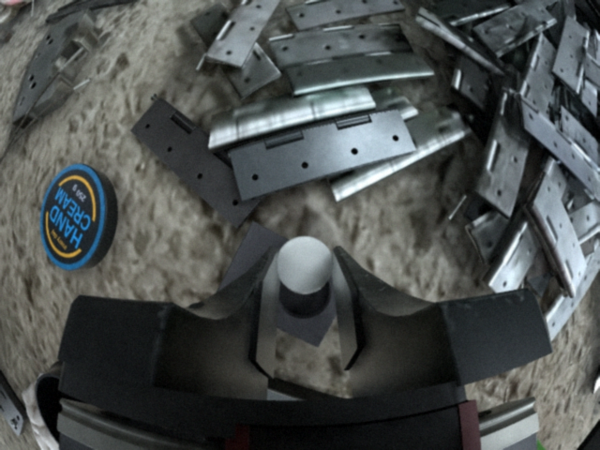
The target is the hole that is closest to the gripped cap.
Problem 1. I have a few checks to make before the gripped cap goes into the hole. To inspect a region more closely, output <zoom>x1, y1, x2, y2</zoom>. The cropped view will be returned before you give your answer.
<zoom>220, 190, 380, 350</zoom>
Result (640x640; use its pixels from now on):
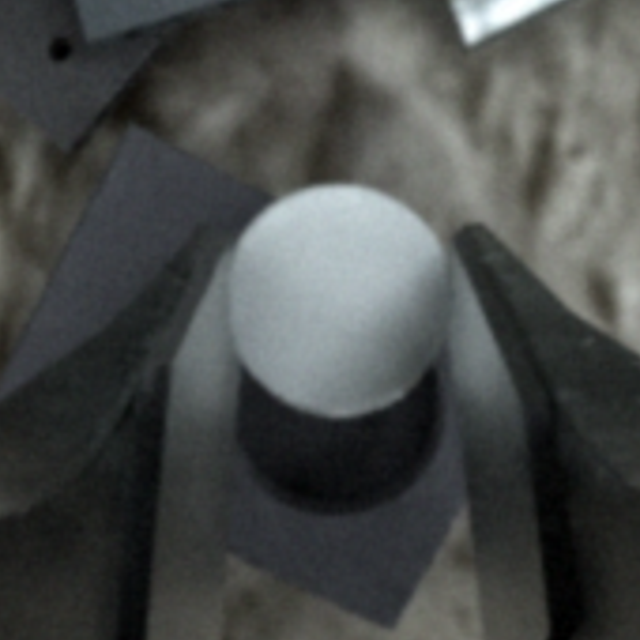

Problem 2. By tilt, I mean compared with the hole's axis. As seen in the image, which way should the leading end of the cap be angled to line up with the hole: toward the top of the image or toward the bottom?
top

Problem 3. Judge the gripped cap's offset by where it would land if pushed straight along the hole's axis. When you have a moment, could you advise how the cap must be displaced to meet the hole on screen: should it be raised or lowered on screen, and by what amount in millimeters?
Lowered, 14.7 mm

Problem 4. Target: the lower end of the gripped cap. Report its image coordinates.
(338, 311)

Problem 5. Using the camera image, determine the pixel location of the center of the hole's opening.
(335, 408)

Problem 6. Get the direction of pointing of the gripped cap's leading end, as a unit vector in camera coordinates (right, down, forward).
[0.03, 0.30, 0.95]

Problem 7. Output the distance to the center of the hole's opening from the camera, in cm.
16.2 cm

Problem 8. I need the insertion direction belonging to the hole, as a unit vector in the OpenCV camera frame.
[-0.01, 0.10, 1.00]

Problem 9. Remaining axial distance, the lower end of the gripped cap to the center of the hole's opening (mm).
Hard to tell when looking along the axis: roughly 0 to 14 mm. A side view would help.

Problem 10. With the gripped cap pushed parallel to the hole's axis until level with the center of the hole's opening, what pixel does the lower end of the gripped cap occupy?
(337, 309)
